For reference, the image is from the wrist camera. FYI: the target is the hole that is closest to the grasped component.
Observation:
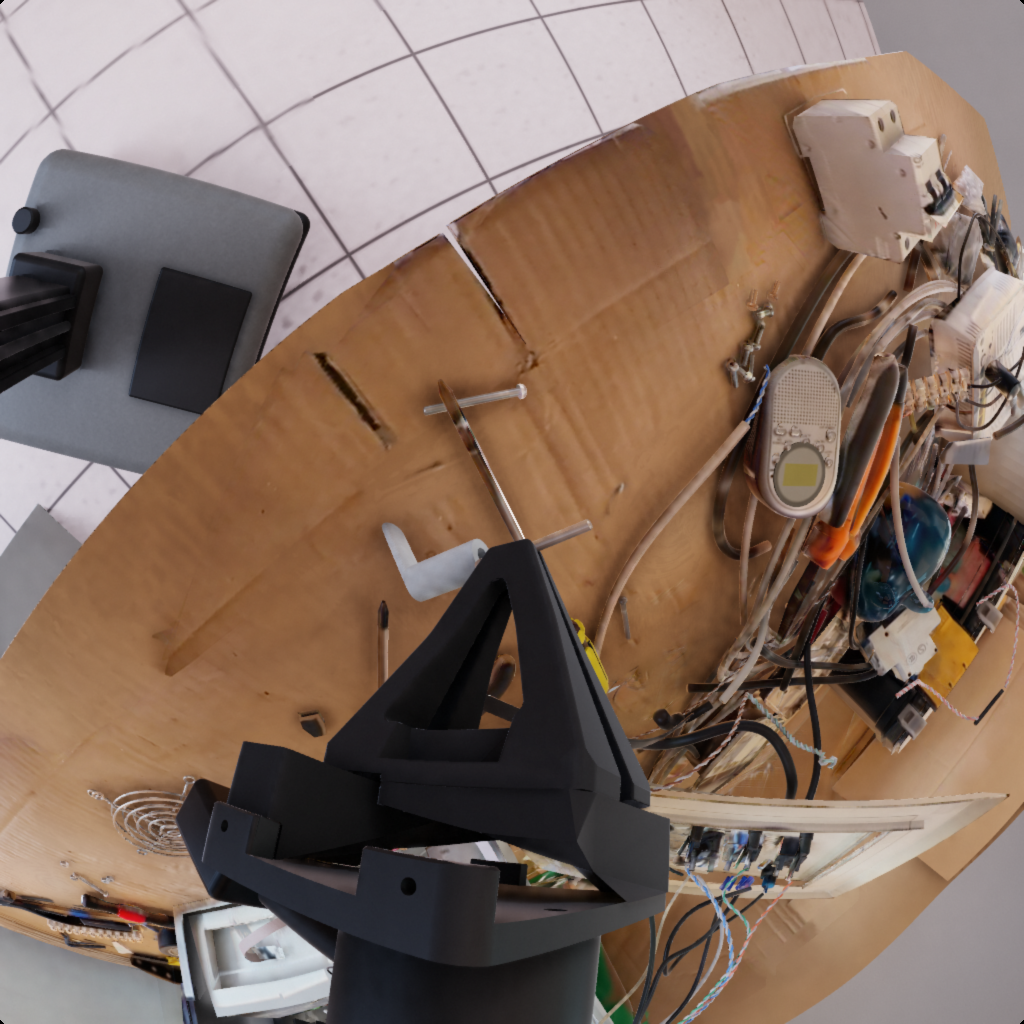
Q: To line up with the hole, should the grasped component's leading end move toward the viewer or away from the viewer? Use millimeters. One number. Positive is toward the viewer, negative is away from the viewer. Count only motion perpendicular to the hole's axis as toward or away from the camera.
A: -8

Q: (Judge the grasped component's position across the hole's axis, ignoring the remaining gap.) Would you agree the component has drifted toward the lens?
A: Yes

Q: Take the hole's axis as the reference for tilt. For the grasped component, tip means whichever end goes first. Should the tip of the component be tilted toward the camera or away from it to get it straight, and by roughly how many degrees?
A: Away from the camera, 4°

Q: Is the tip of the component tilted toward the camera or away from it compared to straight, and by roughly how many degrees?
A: Toward the camera, 4°
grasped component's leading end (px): [477, 569]
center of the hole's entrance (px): [483, 557]
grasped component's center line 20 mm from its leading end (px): [535, 546]
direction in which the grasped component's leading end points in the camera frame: [-0.87, 0.39, 0.30]
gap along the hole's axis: 0 mm
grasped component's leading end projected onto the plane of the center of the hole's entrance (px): [476, 570]
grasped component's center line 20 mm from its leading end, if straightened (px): [534, 547]
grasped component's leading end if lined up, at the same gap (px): [483, 557]
